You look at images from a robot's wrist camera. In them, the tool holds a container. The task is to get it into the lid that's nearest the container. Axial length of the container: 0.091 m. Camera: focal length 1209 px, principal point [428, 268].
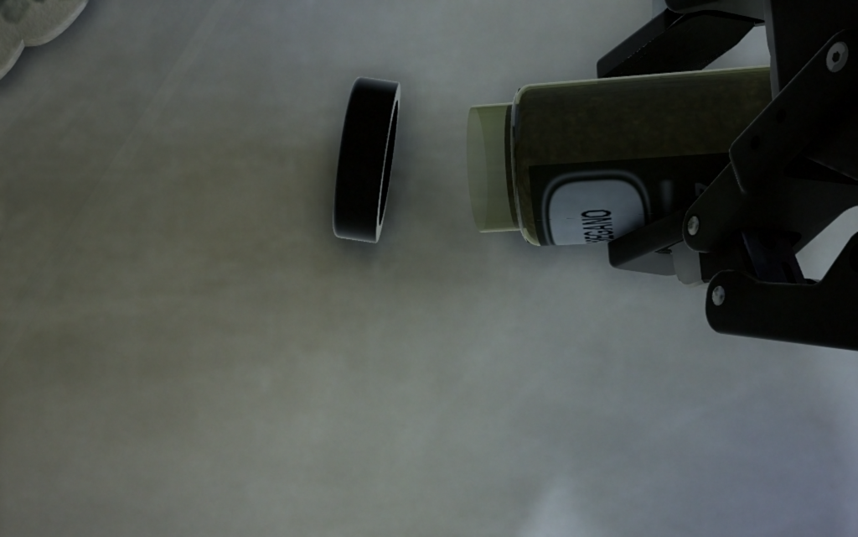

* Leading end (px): [477, 169]
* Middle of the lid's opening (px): [388, 163]
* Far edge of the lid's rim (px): [391, 163]
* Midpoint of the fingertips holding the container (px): [628, 171]
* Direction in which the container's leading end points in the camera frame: [-0.98, 0.05, 0.20]
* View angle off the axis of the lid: 87°
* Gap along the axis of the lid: 24.4 mm
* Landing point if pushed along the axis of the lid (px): [389, 156]
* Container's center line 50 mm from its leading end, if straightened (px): [658, 195]

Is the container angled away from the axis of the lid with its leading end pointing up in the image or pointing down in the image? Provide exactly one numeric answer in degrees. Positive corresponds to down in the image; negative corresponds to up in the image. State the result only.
12

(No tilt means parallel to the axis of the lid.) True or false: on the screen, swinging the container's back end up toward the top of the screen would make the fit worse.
True

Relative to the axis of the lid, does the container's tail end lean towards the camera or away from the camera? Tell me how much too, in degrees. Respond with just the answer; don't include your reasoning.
Towards, 10°

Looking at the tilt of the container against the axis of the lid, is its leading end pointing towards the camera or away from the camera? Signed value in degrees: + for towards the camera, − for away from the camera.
-10

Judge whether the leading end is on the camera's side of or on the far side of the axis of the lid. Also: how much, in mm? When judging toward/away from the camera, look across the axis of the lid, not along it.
Unclear from this view: probably between 17.0 mm to the camera's side and 4.0 mm to the far side. I'd look again from closer, or from another side.
